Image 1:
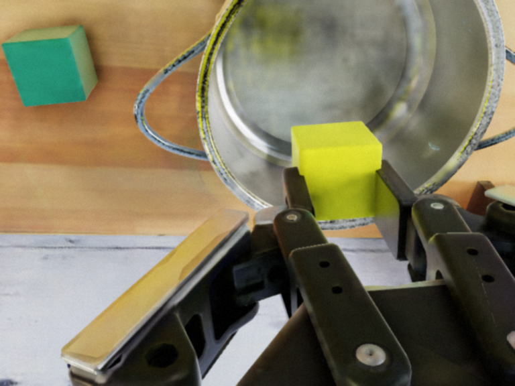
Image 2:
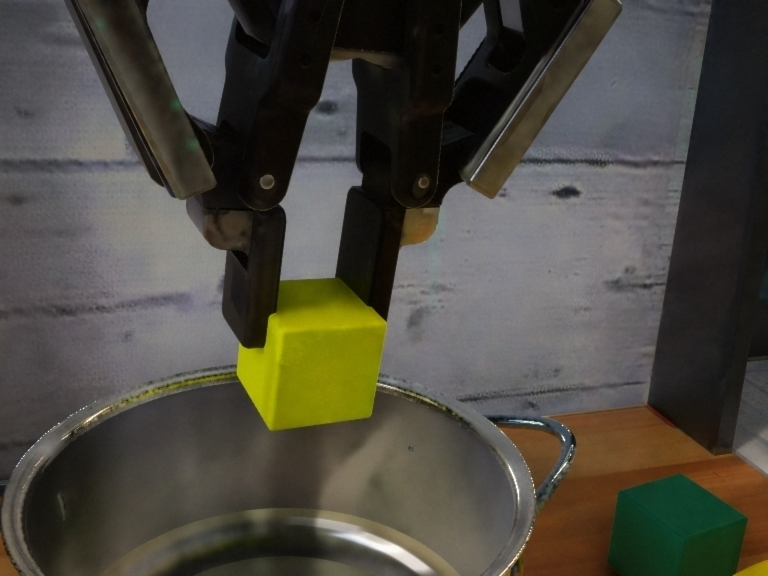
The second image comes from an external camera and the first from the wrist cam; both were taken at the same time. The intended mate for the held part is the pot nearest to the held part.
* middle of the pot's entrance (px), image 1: [350, 105]

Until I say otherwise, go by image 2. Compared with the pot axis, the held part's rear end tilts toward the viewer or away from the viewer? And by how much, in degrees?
toward, 5 deg

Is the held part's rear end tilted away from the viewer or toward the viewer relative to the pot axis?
toward

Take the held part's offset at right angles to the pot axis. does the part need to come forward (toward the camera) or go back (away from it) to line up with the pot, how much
forward, 20.5 mm
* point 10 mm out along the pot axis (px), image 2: [279, 439]
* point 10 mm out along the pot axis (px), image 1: [357, 114]
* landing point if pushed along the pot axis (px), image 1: [320, 144]
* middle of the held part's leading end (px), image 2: [302, 396]
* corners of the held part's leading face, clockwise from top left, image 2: [235, 375], [330, 365], [372, 418], [269, 433]
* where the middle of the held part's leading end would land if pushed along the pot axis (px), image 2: [301, 434]
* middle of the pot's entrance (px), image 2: [278, 473]

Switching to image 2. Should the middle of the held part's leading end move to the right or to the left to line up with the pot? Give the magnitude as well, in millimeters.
left, 5.9 mm

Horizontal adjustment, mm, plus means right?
-5.9 mm

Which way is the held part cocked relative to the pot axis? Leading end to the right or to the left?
left

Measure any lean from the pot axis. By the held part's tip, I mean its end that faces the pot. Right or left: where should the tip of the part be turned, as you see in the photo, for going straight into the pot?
right
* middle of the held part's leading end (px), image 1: [326, 156]

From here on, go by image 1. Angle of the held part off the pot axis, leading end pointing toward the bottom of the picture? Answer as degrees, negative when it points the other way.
7
